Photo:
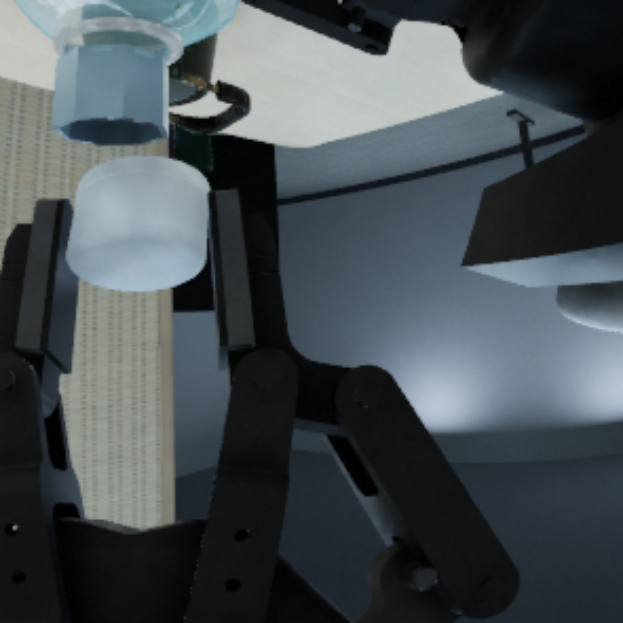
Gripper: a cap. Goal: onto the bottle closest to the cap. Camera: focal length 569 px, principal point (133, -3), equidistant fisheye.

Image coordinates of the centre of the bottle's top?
(111, 133)
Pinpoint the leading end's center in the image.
(143, 193)
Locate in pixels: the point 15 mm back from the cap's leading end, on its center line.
(143, 247)
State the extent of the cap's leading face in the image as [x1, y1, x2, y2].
[77, 154, 209, 224]
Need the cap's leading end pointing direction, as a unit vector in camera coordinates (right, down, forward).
[0.02, -0.62, 0.79]
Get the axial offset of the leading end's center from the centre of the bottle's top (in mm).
12.4
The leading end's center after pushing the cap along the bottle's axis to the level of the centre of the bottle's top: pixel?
(144, 144)
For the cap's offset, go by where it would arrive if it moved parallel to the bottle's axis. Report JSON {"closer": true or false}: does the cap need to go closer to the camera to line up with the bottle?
{"closer": true}
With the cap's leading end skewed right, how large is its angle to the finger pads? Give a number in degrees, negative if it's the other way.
0
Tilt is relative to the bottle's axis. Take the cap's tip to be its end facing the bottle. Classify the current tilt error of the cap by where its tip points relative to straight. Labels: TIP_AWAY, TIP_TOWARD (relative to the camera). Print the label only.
TIP_AWAY
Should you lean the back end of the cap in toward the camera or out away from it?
away
